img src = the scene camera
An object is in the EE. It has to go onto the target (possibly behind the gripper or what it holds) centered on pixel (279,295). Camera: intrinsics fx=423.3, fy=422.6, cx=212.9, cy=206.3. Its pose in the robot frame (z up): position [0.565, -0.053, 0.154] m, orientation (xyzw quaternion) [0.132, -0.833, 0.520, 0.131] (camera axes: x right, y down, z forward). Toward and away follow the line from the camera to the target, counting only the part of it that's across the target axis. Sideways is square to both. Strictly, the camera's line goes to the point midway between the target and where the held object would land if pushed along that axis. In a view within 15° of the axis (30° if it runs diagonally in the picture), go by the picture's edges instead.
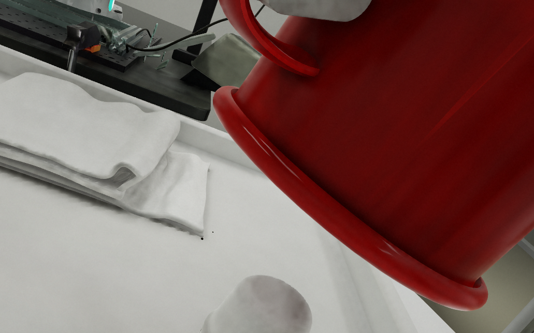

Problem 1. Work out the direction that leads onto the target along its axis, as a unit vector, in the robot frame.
[0.00, 0.00, -1.00]
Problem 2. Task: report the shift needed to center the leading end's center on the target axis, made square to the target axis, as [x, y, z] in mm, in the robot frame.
[0.0, 0.3, 0.0]
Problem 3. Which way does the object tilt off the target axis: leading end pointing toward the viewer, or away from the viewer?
toward
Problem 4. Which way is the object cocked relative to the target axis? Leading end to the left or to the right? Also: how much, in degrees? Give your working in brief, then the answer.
Leading end at (337, 191)
50 mm back along its center line: (469, 40)
If it were straight, that would be at (435, 18)
The difference has a component of 41.4 px to the right
At about 4.23 px/mm, that's 41.4 / 4.23 = 9.8 mm
Its top leans asin(9.8 / 50) = 11° that way, so its leading end points to the left
Answer: left, 11 degrees
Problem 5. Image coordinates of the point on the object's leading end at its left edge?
(221, 99)
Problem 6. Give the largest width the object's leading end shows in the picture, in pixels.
333 px
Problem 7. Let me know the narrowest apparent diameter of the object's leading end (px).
61 px
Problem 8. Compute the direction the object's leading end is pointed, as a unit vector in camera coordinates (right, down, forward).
[-0.55, 0.75, 0.37]
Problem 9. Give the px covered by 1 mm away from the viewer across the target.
1.6
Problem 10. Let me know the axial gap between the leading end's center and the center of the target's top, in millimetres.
40.9 mm
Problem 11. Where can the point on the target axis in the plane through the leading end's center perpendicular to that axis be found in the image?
(337, 192)
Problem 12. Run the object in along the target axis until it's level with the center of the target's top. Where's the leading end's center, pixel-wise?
(279, 294)
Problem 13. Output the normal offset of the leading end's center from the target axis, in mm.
0.3 mm
